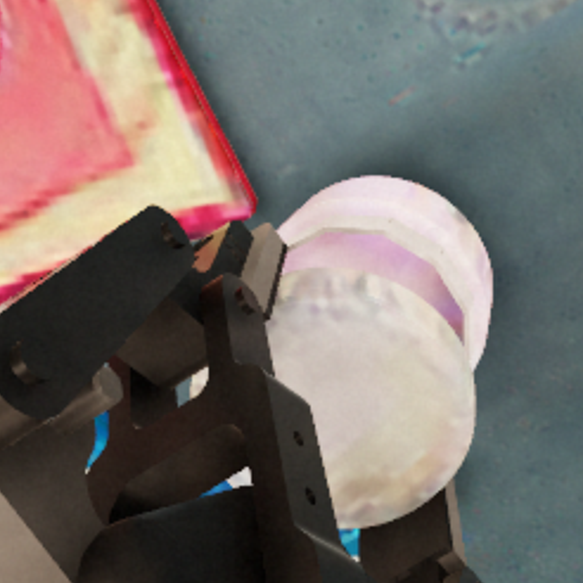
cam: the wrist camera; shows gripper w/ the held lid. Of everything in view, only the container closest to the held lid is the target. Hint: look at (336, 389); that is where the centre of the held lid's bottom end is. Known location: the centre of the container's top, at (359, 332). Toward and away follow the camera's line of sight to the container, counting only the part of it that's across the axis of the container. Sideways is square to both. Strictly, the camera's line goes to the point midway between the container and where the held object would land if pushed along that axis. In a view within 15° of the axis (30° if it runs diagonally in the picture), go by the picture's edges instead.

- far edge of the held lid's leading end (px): (285, 487)
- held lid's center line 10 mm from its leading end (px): (329, 418)
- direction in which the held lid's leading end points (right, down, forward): [0.06, -0.33, 0.94]
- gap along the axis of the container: 17.8 mm
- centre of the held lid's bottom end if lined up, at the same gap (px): (338, 372)
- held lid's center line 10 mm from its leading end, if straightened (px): (322, 415)
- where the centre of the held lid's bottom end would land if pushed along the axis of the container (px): (357, 347)
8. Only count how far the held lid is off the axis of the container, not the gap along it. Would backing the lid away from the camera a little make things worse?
Yes
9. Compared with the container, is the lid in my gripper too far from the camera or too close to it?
It's too far from the camera.
